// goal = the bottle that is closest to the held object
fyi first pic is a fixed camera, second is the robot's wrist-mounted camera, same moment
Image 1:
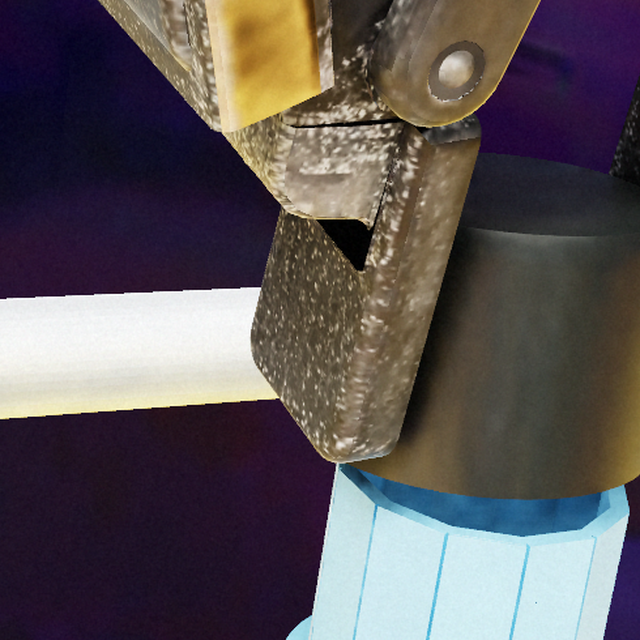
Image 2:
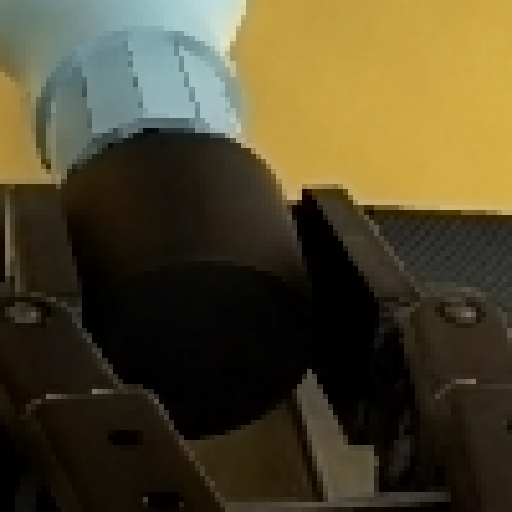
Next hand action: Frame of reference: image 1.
Swing the held object's rear end 4.1 degrees to the right and 4.7 degrees nearer to the camera, pivoting on its leading end. Shift the held object 0.0016 m to the right and 0.0009 m nearer to the camera. Then guide it straight on.
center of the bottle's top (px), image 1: (482, 472)
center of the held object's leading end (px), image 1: (474, 435)
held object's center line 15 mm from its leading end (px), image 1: (488, 300)
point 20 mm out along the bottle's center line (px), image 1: (514, 300)
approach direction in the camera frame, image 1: [-0.15, 0.94, 0.30]
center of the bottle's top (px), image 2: (159, 207)
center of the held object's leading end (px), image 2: (165, 229)
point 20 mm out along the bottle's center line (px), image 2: (177, 287)
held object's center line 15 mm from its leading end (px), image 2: (178, 299)
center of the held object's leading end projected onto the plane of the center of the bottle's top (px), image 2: (162, 216)
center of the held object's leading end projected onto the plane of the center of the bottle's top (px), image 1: (469, 466)
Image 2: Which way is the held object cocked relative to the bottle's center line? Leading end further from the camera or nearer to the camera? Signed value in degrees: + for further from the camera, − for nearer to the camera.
-6.0
